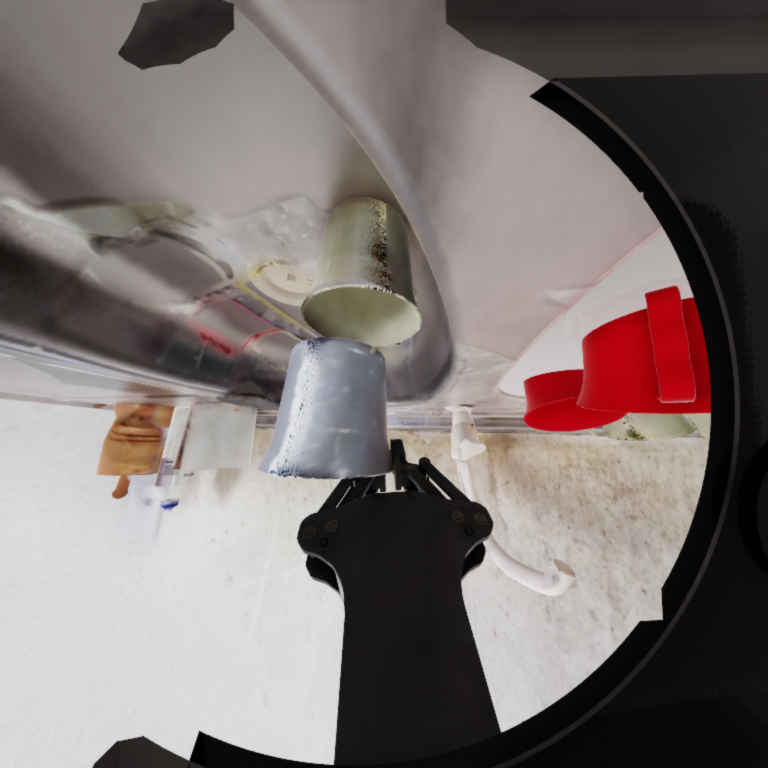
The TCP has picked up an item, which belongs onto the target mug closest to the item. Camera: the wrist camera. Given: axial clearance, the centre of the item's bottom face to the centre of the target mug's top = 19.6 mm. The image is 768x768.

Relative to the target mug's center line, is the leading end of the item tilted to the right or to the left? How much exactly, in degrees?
0 deg
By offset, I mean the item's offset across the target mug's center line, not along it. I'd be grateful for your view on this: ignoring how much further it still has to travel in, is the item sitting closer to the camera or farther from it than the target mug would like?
farther
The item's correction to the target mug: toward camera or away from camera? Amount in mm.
Toward camera, 11 mm.
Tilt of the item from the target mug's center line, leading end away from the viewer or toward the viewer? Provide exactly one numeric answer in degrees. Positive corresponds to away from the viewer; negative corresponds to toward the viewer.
-2
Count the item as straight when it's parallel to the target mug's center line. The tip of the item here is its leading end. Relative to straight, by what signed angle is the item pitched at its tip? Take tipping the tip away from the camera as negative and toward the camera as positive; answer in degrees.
+2°
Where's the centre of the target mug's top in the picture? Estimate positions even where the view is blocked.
(362, 323)
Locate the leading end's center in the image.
(340, 351)
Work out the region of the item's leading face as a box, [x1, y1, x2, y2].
[298, 334, 380, 363]
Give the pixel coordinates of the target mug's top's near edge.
(368, 285)
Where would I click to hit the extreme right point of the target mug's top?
(419, 330)
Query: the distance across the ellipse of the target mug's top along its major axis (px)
121 px
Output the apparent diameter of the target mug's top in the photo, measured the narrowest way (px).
60 px
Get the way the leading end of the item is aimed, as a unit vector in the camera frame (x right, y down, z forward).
[0.03, -0.98, 0.21]
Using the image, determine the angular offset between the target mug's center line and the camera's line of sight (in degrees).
61 deg
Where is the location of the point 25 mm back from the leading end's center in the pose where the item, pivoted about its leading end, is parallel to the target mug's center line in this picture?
(338, 382)
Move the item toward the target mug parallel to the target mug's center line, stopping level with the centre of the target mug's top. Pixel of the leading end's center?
(342, 328)
